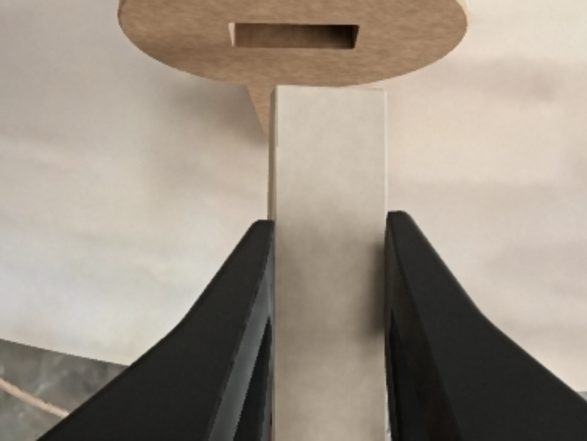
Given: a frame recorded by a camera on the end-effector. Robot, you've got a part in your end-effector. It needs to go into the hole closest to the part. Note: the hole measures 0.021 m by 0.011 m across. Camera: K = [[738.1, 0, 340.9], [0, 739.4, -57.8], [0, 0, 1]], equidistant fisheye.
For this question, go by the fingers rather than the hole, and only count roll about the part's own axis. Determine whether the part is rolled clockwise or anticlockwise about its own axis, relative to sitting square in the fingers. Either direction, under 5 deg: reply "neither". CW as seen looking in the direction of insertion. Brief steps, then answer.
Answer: Across its leading end, its midline runs from [272, 88] to [380, 92]
Square in the fingers, that would run from [272, 90] to [382, 90]
So it's rolled about 11° clockwise
Final answer: Clockwise
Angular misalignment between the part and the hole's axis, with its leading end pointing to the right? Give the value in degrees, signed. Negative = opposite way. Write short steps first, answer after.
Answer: Leading end at [327, 90]
50 mm back along its center line: [325, 395]
If it were straight, that would be at [330, 402]
The difference has a component of 4.2 px to the left
At about 6.58 px/mm, that's 4.2 / 6.58 = 0.6 mm
Its tail end leans asin(0.6 / 50) = 1° that way, so its leading end points to the right
Final answer: +1
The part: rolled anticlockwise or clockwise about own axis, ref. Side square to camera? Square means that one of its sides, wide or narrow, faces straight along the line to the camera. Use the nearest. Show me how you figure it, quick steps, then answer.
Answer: Across its leading end, its midline runs from [272, 88] to [380, 92]
Square to the camera, that would run from [272, 89] to [382, 91]
So it's rolled about 11° clockwise
Final answer: Clockwise
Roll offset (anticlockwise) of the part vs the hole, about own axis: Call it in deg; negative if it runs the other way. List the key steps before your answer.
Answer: Across its leading end, its midline runs from [272, 88] to [380, 92]
Matched to the hole, that would run from [272, 89] to [382, 91]
So it's rolled about 8° clockwise
Final answer: -8
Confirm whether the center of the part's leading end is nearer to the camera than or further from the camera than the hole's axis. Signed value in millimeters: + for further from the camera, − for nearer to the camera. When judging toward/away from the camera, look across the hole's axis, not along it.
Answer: +1.9
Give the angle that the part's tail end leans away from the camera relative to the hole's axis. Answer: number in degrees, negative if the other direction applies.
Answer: +7
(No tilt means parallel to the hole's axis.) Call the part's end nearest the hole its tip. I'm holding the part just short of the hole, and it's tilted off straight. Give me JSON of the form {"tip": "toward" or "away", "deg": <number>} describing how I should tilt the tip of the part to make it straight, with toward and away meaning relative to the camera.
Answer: {"tip": "away", "deg": 7}
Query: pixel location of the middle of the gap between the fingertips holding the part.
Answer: [329, 245]
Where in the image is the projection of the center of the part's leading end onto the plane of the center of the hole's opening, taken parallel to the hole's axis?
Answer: [327, 40]
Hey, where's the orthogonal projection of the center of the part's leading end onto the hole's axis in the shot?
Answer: [293, 87]
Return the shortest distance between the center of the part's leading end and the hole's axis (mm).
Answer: 5.9 mm
